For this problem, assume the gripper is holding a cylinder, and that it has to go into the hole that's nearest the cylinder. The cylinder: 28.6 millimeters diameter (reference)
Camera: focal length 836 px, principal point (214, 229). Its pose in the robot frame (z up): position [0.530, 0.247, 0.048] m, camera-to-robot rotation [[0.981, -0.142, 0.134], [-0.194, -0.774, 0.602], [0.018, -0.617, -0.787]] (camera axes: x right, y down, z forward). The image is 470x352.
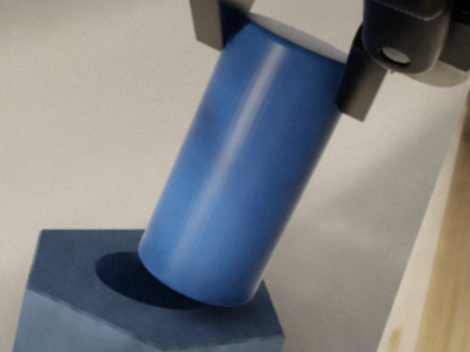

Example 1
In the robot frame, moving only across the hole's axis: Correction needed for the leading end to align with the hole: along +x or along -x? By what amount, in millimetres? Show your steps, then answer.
Move right ≈ -8.0 mm, along [0.91, -0.37, -0.17]
Move to the far side ≈ 0.6 mm, along [0.23, 0.81, -0.55]
x: -8.0 × 0.91 + 0.6 × 0.23 = -7.1 mm
=> -x, 7.1 mm

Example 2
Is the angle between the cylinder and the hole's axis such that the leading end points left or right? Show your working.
Leading end at (195, 273)
50 mm back along its center line: (286, 72)
If it were straight, that would be at (254, 59)
The difference has a component of 33.7 px right
At about 4.79 px/mm, that's 33.7 / 4.79 = 7.0 mm
Its back end leans asin(7.0 / 50) = 8° that way, so its leading end points left
=> left

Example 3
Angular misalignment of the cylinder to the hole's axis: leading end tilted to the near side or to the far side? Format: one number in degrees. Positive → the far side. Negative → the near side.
2

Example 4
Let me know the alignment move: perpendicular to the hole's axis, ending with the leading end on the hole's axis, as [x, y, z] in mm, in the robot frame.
[-7.2, 3.5, 1.0]

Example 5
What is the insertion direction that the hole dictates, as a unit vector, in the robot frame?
[-0.34, -0.46, -0.82]

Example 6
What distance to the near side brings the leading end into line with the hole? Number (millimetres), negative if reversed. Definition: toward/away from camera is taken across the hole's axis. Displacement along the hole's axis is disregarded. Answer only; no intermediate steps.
-0.6

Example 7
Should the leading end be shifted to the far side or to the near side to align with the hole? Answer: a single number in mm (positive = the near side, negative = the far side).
-0.6

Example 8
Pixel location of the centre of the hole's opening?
(157, 279)

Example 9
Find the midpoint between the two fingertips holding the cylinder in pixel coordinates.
(302, 40)

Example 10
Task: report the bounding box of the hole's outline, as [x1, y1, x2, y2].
[94, 251, 218, 309]

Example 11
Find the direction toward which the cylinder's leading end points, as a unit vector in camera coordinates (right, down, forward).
[-0.39, 0.85, 0.35]

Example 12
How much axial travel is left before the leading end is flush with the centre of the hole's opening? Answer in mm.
4.2 mm

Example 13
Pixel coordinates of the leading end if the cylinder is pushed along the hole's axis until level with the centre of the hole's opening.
(190, 289)
